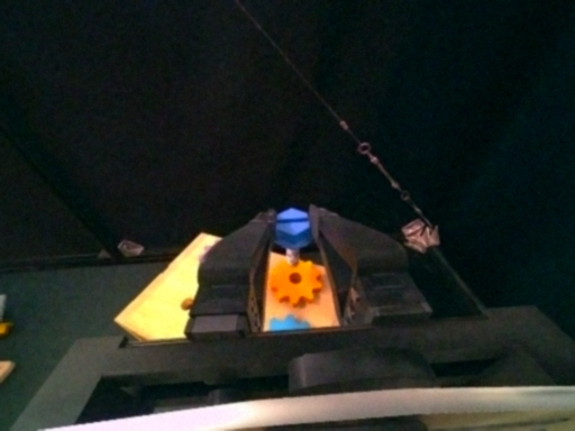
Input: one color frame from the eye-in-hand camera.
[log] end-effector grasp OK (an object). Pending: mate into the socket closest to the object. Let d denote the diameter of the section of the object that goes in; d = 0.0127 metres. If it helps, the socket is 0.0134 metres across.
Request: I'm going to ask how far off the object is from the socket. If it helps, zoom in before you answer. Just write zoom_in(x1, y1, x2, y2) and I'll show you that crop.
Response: zoom_in(240, 200, 360, 320)
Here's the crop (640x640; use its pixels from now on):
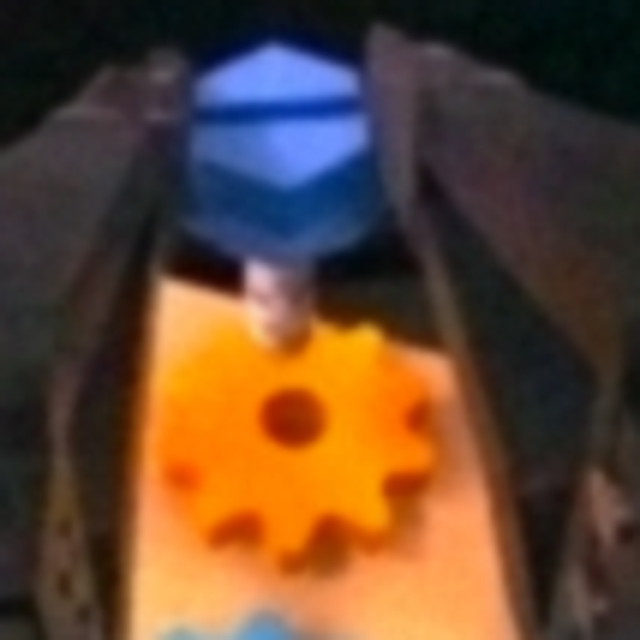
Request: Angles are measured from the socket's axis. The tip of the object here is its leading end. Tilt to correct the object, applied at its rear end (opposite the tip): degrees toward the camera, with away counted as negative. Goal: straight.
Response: -7°
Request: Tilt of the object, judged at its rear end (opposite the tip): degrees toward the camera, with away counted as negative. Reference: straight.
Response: 7°
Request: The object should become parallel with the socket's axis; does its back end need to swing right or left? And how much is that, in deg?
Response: 1 degree left
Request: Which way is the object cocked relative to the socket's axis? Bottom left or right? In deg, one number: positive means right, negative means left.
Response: -1
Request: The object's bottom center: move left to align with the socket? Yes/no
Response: No
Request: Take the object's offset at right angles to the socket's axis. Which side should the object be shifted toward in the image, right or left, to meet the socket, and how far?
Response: Right, 1.9 mm
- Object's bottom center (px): [280, 335]
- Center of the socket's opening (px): [294, 416]
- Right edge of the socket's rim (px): [329, 414]
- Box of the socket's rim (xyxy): [259, 386, 329, 447]
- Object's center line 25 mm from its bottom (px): [280, 253]
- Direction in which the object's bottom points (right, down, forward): [0.02, 0.70, 0.72]
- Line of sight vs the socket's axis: 34 degrees
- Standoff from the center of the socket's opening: 2.51 cm
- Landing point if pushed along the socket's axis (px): [284, 416]
